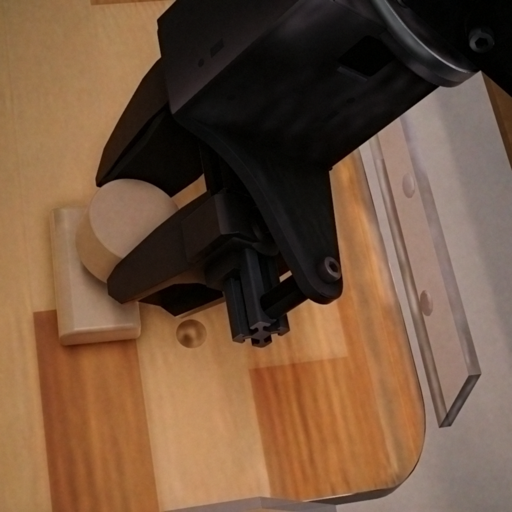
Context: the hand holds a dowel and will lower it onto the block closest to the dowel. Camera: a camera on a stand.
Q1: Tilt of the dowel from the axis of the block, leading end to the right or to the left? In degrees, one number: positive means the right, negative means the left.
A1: -17.2

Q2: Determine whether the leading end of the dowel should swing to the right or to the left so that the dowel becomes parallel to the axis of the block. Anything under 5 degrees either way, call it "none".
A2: Right

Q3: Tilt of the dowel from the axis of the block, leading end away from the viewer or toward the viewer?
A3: Toward

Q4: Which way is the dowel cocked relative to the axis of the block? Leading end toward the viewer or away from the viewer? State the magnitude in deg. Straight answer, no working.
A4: Toward, 6.0 degrees

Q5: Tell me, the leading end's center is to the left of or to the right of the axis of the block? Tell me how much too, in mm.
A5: Right, 7.3 mm
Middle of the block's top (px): [96, 264]
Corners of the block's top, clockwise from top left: [53, 205], [125, 199], [140, 326], [64, 333]
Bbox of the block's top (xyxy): [53, 199, 140, 333]
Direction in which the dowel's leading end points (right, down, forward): [-0.40, 0.50, 0.77]
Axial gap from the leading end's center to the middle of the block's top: 10.2 mm
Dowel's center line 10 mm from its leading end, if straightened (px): [122, 230]
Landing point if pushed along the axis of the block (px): [121, 262]
